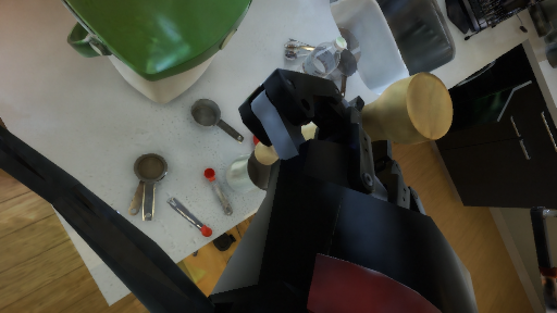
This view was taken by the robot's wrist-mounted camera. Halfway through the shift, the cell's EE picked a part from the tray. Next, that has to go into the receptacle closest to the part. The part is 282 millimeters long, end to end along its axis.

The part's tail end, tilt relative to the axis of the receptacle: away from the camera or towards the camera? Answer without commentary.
towards
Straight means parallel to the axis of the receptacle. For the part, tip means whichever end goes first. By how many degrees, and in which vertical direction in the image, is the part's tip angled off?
2.8° up
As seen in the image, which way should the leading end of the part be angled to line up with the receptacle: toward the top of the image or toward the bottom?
bottom
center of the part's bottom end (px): (266, 152)
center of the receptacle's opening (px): (269, 167)
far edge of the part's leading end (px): (277, 148)
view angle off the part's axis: 19.6°
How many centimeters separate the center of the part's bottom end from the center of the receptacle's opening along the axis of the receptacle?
Hard to tell at this size: probably 0.60 to 4.70 cm. A closer look would help.
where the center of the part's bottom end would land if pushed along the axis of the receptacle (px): (264, 153)
